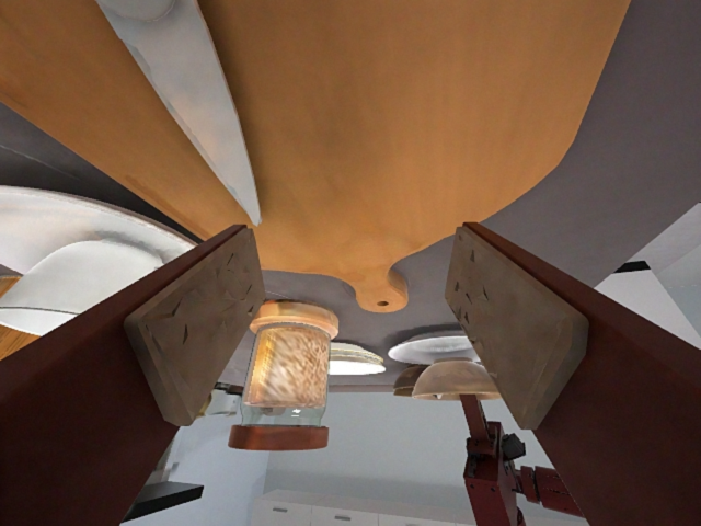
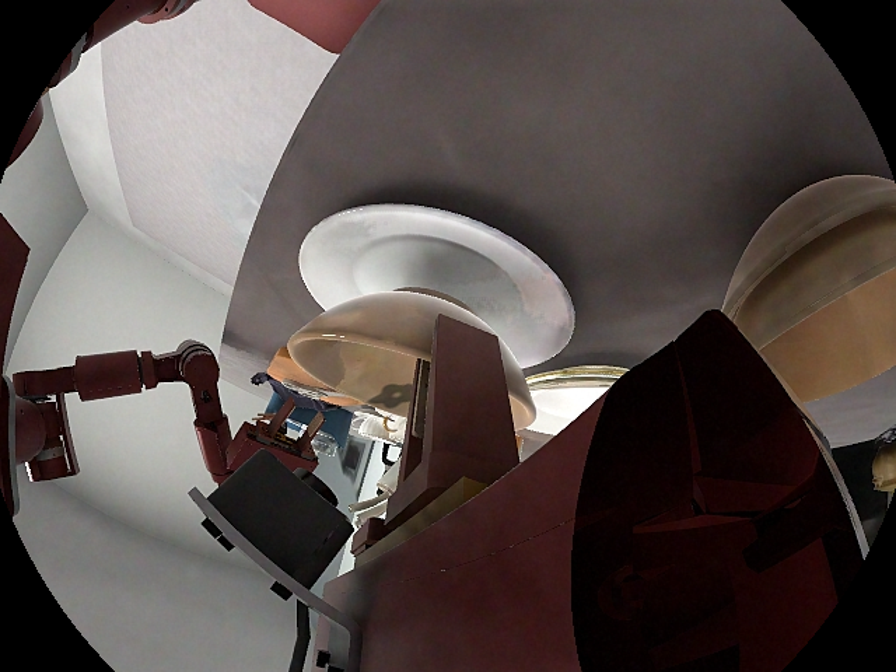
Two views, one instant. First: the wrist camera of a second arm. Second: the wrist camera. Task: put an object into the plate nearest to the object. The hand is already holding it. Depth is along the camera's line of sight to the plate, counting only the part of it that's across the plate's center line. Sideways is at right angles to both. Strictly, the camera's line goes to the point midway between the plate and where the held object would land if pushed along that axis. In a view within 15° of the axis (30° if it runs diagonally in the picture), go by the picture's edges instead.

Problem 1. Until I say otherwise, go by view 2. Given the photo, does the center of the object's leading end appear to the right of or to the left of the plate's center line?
right
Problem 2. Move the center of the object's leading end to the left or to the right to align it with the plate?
left
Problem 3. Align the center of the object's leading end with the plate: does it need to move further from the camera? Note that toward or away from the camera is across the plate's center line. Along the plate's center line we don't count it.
yes
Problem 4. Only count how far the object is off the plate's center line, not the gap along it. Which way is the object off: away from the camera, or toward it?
toward
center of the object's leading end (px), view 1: [452, 361]
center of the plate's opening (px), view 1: [447, 353]
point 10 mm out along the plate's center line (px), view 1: [448, 360]
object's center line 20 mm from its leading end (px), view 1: [455, 375]
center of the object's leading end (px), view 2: [431, 317]
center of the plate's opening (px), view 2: [428, 315]
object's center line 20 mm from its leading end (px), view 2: [421, 348]
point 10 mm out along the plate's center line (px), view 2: [424, 329]
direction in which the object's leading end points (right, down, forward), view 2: [0.24, -0.87, 0.42]
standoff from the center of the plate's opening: 8.5 mm
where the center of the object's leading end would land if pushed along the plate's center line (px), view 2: [434, 304]
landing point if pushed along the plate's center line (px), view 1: [451, 355]
